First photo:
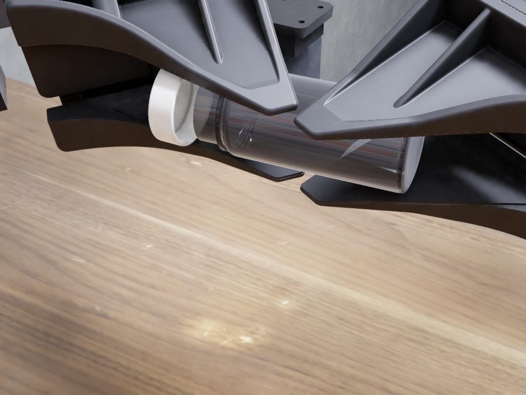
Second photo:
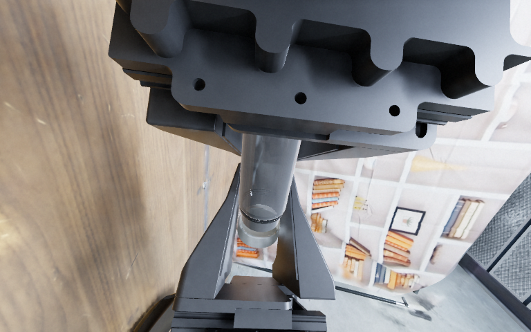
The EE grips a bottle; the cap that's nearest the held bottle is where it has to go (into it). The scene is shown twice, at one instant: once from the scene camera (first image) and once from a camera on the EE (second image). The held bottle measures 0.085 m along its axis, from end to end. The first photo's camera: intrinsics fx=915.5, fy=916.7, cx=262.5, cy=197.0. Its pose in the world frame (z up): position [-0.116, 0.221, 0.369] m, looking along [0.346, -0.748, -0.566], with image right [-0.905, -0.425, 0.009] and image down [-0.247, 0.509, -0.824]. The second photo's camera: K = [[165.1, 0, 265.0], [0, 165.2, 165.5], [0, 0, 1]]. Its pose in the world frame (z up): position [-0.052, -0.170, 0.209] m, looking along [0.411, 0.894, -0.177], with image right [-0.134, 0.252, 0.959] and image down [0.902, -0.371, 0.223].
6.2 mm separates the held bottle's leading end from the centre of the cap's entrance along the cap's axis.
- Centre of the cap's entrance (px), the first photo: (193, 103)
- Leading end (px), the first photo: (209, 104)
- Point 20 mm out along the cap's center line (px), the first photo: (237, 115)
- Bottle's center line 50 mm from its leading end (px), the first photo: (326, 128)
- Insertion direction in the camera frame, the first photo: [-0.90, -0.26, 0.34]
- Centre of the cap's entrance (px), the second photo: (259, 220)
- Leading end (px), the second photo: (260, 216)
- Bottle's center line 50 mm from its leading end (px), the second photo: (268, 161)
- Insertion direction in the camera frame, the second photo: [-0.12, 0.90, 0.41]
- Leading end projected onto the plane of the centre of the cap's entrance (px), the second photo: (259, 222)
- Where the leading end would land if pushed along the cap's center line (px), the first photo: (195, 100)

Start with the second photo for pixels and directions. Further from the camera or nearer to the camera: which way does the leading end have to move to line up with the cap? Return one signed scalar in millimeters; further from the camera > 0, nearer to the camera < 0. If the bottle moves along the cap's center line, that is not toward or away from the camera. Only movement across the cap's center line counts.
1.9

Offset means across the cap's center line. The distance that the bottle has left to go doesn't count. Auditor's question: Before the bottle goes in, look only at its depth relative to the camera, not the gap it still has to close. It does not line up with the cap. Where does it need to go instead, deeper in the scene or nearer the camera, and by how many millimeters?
Deeper in the scene, 1.9 mm

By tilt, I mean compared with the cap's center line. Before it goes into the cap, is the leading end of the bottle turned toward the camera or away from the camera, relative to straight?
away
